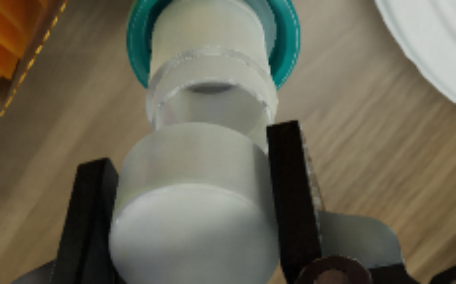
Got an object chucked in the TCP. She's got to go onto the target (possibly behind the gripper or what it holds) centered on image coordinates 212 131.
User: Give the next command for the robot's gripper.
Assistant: Tilt the object's back end 2° to the right, pivoting on its leading end. Move the object 3.5 mm to the right and 5.3 mm away from the viewer. Then push it straight on.

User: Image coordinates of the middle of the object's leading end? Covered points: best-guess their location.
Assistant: (197, 186)

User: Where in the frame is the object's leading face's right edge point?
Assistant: (277, 187)

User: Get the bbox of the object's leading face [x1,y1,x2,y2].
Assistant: [119, 121, 276, 244]

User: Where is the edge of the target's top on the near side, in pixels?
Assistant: (211, 77)

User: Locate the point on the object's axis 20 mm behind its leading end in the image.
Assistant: (193, 255)

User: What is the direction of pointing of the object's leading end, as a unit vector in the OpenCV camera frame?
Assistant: [0.07, -0.53, 0.85]

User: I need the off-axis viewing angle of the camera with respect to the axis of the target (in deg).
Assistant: 34°

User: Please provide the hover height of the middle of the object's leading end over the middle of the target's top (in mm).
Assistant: 27.6 mm

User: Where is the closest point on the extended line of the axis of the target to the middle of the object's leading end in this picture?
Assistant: (214, 205)

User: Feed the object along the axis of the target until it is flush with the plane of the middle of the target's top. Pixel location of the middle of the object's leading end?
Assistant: (197, 113)
